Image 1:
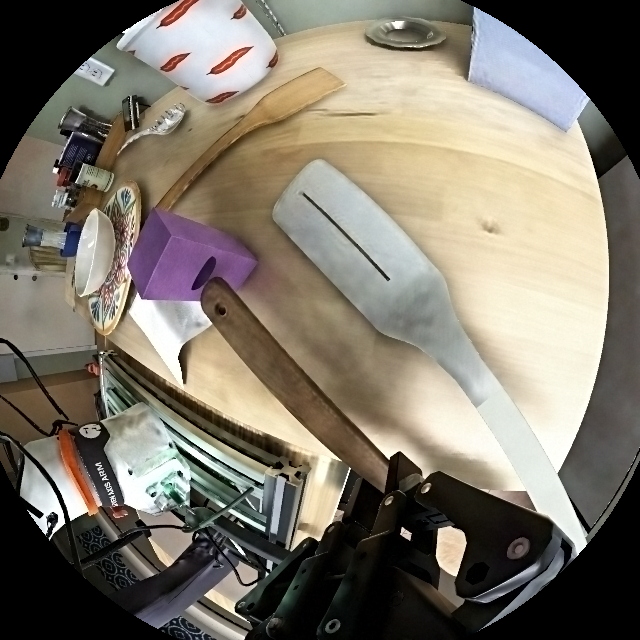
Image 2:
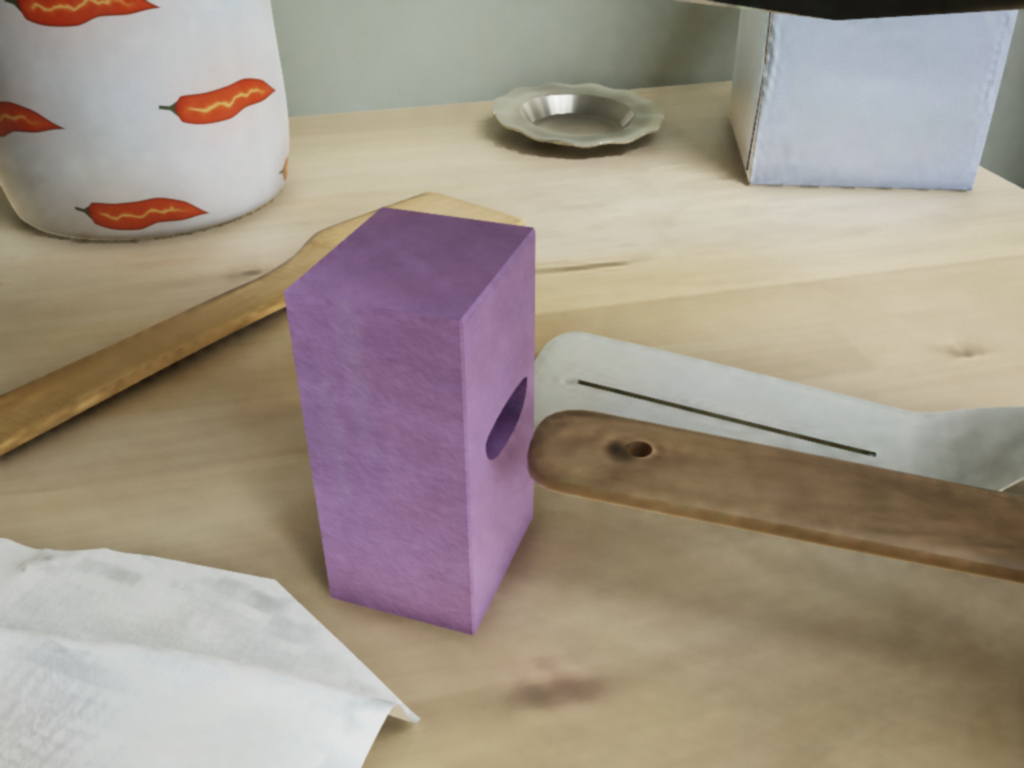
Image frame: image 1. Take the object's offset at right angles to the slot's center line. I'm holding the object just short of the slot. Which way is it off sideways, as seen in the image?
Left.
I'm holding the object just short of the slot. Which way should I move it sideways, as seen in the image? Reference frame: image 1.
Right.
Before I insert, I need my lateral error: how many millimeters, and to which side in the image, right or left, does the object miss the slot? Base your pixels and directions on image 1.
3.1 mm, left
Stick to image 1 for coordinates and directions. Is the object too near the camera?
No
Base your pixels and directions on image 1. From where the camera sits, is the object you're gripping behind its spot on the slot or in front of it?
Behind
